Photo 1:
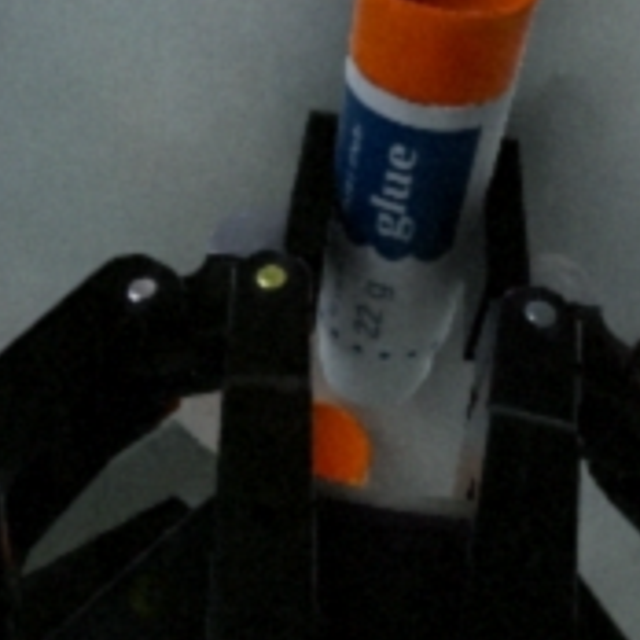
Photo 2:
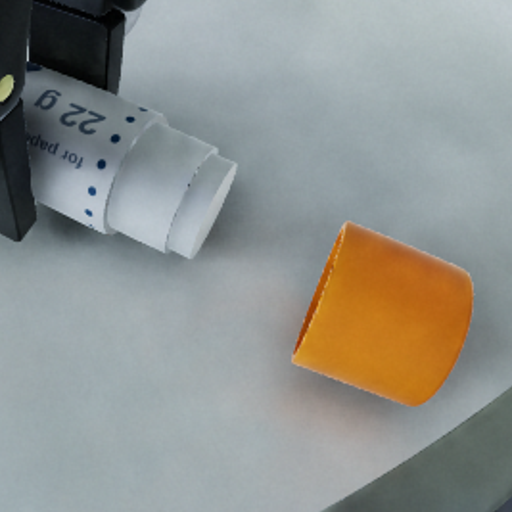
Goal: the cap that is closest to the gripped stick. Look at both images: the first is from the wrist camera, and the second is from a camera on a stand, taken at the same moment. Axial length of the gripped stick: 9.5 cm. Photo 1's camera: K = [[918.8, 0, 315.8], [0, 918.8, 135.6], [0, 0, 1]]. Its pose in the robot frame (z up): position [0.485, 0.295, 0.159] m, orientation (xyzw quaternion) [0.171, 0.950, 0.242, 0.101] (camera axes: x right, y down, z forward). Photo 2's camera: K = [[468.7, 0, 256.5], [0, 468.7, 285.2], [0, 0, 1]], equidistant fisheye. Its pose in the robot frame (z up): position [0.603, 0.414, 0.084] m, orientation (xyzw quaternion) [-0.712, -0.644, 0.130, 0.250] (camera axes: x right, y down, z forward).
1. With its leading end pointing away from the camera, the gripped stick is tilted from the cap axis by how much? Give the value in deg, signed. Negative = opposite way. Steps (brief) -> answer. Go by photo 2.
Leading end at (213, 211)
30 mm back along its center line: (87, 153)
If it were straight, that would be at (89, 167)
The difference has a component of 7.7 px closer to the camera
At about 2.19 px/mm, that's 7.7 / 2.19 = 3.5 mm
Its rear end leans asin(3.5 / 30) = 7° that way, so its leading end points farther from the camera
Answer: 7

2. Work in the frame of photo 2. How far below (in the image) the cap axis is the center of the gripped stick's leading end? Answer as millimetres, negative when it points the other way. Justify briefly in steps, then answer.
Leading end at (213, 211), cap at (318, 291)
Gap along the axis ≈ 24.9 mm
Pushed straight in, it lands at (330, 255)
Its miss has a component of 37.4 px up in the image
Scale that way ≈ 5.3 px/mm
Offset = 37.4 / 5.3 = 7.1 mm
Answer: -7.1

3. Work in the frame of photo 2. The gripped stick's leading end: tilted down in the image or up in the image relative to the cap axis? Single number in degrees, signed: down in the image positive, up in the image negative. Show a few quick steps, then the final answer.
Leading end at (213, 211)
30 mm back along its center line: (87, 153)
If it were straight, that would be at (89, 167)
The difference has a component of 11.7 px up in the image
At about 4.65 px/mm, that's 11.7 / 4.65 = 2.5 mm
Its rear end leans asin(2.5 / 30) = 5° that way, so its leading end points down in the image
Answer: 5

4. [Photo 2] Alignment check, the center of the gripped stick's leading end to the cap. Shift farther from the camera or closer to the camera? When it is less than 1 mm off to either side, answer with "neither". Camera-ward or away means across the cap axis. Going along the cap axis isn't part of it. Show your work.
Photo 2: leading end at (213, 211), cap at (318, 291)
Photo 1: leading end at (372, 365), cap at (310, 445)
Let g be the gap along the axis, d the offset away from photo 2's camera, and s the offset downward in photo 2
s ≈ -7.1 mm
In photo 2 it looks 25.2 mm out along the axis: 1.0 g + 0.05 d = 25.2
In photo 1 it looks 10.5 mm across the axis (right is positive): 0.6 d - 0.8 s = 10.5
Solving: g = 24.8 mm, d = 8.0 mm
Answer: closer

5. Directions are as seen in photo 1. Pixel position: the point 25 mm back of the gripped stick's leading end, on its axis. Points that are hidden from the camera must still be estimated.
(387, 286)

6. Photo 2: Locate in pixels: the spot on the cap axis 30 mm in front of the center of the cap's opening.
(167, 232)

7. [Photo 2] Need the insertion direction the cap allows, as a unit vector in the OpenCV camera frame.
[0.93, 0.36, -0.07]

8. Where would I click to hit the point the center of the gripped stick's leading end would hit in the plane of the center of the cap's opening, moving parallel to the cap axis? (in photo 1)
(357, 445)
